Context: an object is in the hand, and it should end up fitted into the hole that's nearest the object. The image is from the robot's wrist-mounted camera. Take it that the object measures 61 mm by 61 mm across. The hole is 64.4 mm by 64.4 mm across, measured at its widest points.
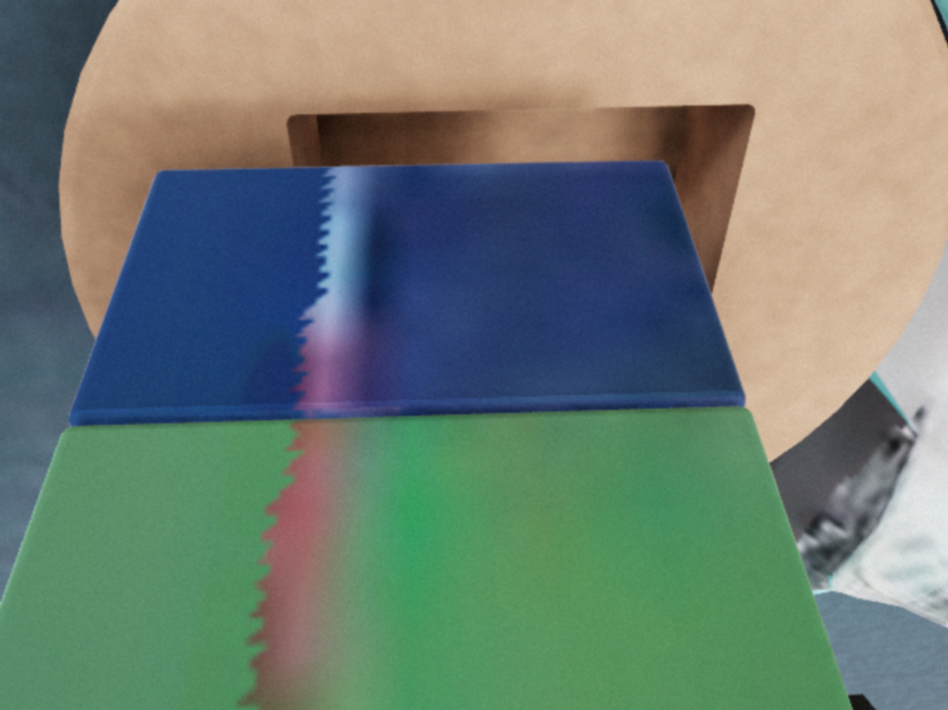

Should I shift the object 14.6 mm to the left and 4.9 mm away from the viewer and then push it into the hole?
Not yet. That move goes the wrong way. Tilt the object's back end 5° toward the viewer, pivoting on its leading end. Move the object 14.6 mm to the right and 4.9 mm away from the viewer. Then guide it straight in.
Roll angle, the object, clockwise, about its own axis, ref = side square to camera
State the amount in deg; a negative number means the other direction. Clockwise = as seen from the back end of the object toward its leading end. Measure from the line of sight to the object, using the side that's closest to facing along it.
-2
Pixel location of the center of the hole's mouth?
[516, 296]
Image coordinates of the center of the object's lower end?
[423, 338]
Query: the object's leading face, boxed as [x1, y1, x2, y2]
[153, 155, 668, 468]
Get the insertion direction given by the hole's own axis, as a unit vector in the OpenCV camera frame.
[-0.06, -0.67, 0.74]
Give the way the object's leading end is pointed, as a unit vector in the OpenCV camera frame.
[-0.04, -0.73, 0.68]
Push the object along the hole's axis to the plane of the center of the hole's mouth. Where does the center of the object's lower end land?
[422, 279]
